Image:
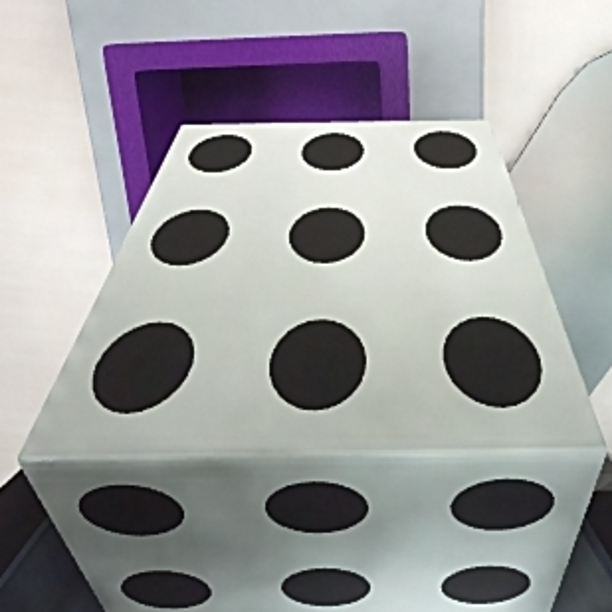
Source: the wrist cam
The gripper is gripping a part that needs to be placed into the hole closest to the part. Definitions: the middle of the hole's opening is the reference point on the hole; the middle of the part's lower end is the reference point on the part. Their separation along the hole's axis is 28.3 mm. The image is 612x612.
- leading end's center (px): (340, 233)
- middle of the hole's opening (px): (267, 179)
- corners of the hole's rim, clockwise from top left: (133, 70), (379, 60), (389, 279), (166, 285)
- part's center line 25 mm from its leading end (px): (336, 342)
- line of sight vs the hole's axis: 27 degrees
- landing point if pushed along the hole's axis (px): (347, 175)
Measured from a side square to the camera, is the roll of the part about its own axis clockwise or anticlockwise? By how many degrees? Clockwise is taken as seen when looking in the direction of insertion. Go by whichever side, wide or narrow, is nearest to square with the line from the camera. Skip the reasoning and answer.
4 degrees anticlockwise
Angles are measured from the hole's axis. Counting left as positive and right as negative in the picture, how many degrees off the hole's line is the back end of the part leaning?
-5°
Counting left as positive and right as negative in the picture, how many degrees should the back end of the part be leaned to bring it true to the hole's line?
5°
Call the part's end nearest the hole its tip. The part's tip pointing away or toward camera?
toward
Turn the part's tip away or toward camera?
away
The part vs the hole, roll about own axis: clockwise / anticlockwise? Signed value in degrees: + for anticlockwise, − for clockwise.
-2
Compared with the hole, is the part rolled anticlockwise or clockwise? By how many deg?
2 degrees clockwise
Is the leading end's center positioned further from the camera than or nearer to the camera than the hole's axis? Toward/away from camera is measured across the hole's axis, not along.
nearer
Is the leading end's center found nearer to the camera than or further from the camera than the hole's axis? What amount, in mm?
6.9 mm nearer
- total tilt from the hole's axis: 15 degrees
